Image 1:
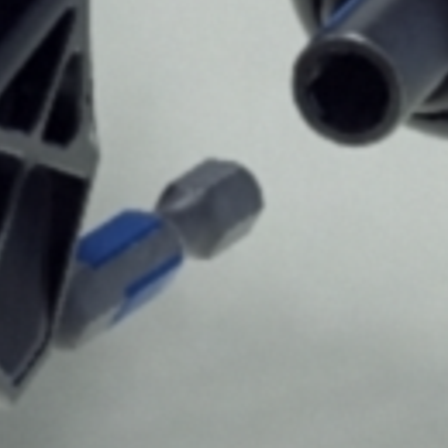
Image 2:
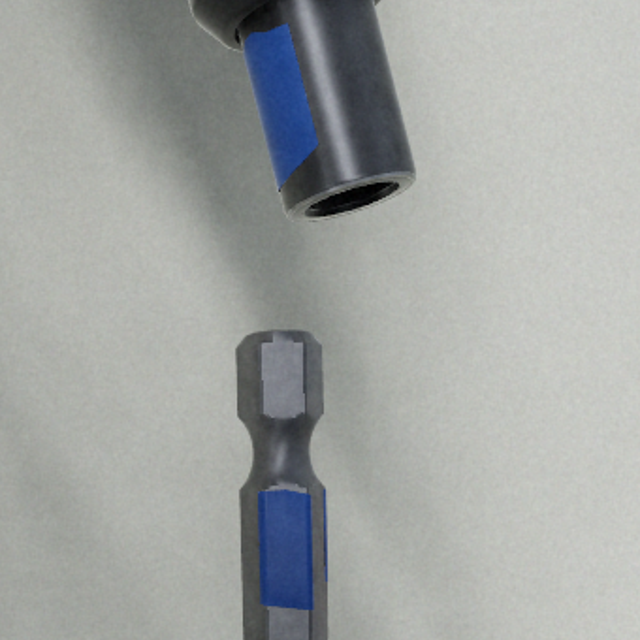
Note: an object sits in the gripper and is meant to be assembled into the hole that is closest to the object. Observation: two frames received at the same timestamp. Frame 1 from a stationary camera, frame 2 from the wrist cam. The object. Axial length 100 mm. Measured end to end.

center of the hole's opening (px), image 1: (347, 92)
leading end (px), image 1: (235, 191)
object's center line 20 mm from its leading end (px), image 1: (93, 284)
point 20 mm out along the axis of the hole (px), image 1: (263, 181)
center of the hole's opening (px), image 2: (351, 199)
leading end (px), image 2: (278, 333)
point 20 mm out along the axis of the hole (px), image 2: (415, 454)
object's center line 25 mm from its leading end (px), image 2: (285, 635)
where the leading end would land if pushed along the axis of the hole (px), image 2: (255, 243)
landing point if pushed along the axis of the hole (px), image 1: (267, 158)
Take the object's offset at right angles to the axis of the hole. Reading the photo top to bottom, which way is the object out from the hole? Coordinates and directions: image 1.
Toward the bottom
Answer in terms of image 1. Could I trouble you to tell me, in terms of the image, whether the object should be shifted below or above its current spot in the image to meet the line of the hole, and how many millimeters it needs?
Above, 7 mm
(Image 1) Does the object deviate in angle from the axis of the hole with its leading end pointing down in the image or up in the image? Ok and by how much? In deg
up, 2 degrees
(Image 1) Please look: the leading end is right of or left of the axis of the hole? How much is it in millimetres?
left, 7 mm
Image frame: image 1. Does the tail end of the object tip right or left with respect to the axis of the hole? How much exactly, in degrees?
left, 13 degrees
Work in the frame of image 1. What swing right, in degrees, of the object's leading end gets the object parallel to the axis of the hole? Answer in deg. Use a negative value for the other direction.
-13
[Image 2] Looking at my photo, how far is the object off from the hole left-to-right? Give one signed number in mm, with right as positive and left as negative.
-8 mm
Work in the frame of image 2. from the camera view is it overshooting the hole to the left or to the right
to the left
